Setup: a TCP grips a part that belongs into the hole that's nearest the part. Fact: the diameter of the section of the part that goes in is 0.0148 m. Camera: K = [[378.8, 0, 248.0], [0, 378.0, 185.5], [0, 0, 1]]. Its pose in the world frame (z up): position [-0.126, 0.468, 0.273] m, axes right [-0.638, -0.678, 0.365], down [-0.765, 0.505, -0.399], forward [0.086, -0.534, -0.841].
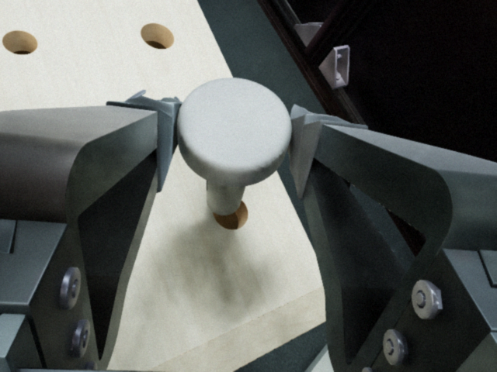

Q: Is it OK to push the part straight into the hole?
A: No. Swing the part's upper end 14 deg to the right, pivoting on its lower end. Shift the part 4.0 mm to the right and 4.0 mm toward the bottom of the picture. Then guide it straight in.

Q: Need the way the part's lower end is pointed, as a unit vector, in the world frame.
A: [-0.19, -0.16, -0.97]

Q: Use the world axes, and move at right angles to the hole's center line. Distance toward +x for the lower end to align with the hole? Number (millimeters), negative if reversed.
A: -5.7

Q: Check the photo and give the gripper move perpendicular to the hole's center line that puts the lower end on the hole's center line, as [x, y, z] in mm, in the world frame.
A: [-5.7, -0.2, 0.0]

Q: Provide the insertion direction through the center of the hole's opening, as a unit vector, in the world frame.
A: [0.00, 0.00, -1.00]
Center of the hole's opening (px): [230, 211]
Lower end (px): [223, 199]
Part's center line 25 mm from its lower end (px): [228, 170]
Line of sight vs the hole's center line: 28 deg
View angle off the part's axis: 25 deg
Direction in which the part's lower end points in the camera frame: [-0.12, 0.46, 0.88]
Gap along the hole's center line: 2.2 mm
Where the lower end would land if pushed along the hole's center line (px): [221, 201]
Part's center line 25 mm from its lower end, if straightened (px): [244, 174]
